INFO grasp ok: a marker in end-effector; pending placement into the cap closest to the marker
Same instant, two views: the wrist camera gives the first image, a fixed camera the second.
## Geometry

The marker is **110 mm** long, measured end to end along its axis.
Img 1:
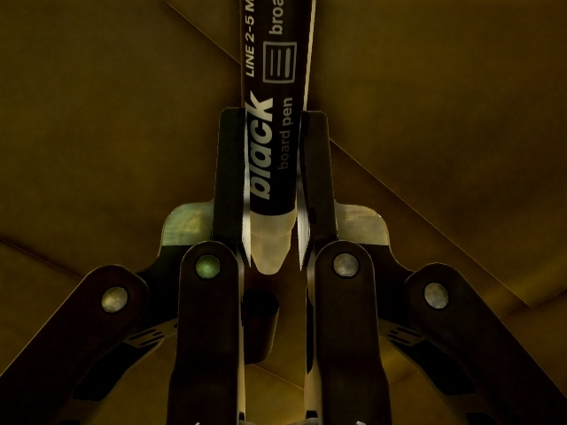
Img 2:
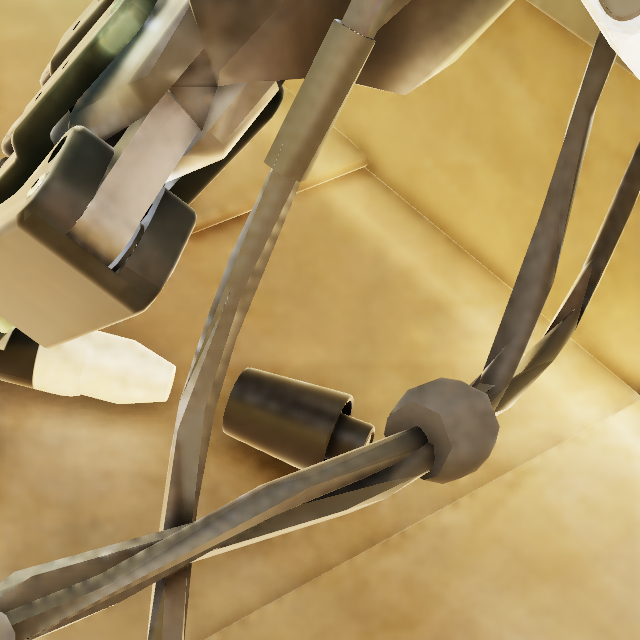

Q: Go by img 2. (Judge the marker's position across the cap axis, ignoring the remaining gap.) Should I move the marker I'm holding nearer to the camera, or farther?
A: I should move it nearer.
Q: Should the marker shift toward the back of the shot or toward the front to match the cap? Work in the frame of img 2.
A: Toward the front
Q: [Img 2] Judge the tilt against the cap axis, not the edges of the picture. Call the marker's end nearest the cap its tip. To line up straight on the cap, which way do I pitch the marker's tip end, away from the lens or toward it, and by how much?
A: Toward the lens, 8.7°
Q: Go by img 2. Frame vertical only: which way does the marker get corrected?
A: Toward the top
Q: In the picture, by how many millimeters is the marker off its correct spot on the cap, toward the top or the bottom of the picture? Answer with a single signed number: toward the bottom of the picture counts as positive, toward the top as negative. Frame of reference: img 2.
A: +2 mm
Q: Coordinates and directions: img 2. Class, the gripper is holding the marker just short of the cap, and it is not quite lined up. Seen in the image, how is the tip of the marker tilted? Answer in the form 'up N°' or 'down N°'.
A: up 5.6°
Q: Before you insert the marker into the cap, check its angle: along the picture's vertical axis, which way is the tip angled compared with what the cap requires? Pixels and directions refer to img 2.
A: Up
